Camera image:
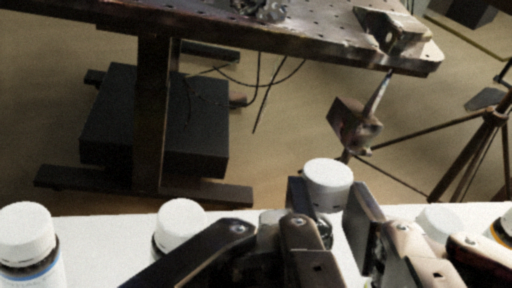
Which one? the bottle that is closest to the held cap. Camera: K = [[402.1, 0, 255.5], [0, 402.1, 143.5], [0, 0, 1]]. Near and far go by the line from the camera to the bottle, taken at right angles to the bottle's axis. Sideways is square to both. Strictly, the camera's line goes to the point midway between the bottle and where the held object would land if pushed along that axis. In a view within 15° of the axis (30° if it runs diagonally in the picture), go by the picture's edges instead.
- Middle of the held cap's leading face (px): [322, 197]
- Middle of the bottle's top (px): [316, 223]
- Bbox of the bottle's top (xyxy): [300, 210, 332, 237]
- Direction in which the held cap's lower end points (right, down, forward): [-0.07, 0.85, 0.52]
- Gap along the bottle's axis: 24.2 mm
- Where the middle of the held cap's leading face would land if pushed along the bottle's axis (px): [306, 231]
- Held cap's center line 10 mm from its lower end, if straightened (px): [330, 181]

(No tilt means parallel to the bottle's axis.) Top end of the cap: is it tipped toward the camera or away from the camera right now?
away

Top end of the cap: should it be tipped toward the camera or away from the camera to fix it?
toward

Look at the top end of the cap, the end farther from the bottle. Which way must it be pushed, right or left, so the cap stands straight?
Right

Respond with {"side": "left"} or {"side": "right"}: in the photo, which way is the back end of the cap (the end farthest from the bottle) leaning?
{"side": "left"}

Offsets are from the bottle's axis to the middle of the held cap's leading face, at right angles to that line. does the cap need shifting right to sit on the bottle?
yes

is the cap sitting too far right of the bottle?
no

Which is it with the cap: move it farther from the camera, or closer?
Move it farther from the camera, 7.5 mm.

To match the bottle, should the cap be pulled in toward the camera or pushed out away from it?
Pushed out
